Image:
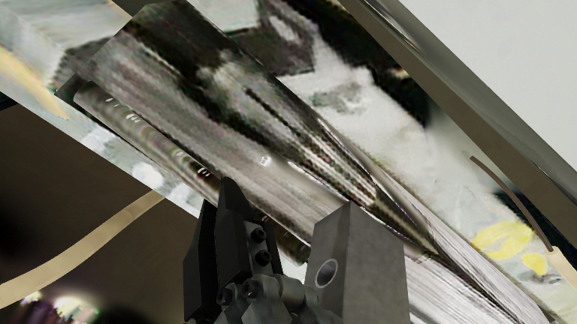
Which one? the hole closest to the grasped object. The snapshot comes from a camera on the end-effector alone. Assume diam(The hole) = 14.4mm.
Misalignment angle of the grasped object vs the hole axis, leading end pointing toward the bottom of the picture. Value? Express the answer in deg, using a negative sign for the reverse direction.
1
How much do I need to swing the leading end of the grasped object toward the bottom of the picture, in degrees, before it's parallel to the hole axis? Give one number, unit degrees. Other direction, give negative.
-1
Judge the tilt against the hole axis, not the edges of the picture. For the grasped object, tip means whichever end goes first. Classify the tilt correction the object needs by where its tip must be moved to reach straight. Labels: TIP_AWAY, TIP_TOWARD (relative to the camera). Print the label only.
TIP_AWAY
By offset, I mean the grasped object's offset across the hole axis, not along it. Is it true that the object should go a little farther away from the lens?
Yes
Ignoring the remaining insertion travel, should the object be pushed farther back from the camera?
Yes.
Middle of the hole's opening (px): (326, 273)
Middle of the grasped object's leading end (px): (303, 257)
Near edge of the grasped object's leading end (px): (307, 259)
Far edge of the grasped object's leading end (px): (299, 254)
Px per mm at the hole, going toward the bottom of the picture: 1.9
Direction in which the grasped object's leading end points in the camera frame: [0.76, 0.62, 0.20]
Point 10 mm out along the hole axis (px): (312, 263)
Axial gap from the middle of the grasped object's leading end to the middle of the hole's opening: 18 mm
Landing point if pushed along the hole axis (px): (328, 275)
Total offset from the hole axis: 3 mm
